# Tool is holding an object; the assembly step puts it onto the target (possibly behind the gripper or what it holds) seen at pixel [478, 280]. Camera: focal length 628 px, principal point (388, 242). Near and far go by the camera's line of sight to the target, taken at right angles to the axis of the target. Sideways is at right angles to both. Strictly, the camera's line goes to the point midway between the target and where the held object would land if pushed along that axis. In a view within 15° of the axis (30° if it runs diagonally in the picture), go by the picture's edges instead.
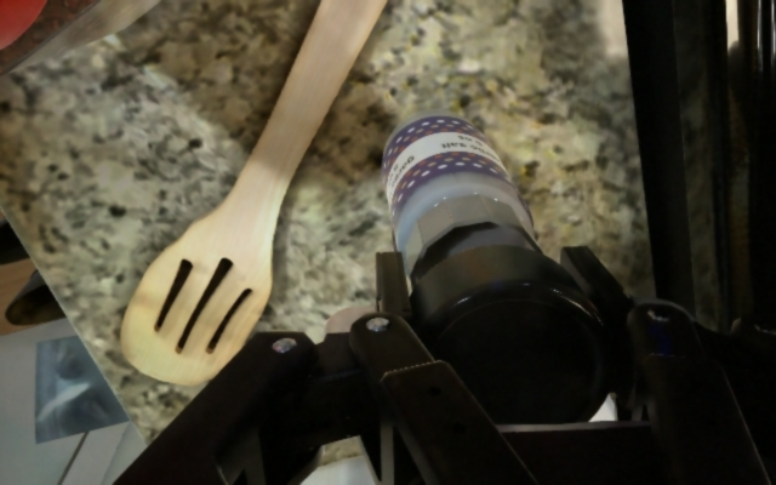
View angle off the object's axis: 33 degrees
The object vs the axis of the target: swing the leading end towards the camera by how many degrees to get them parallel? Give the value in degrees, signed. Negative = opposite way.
3
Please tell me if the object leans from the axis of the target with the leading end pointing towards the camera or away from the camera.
Away
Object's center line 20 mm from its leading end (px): (510, 373)
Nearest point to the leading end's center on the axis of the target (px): (498, 335)
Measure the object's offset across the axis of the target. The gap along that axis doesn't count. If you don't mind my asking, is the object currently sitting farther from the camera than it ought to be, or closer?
closer
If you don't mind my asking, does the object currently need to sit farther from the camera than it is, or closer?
farther
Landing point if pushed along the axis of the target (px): (472, 271)
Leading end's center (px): (492, 326)
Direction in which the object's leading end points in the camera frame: [-0.04, -0.39, 0.92]
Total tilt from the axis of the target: 3 degrees
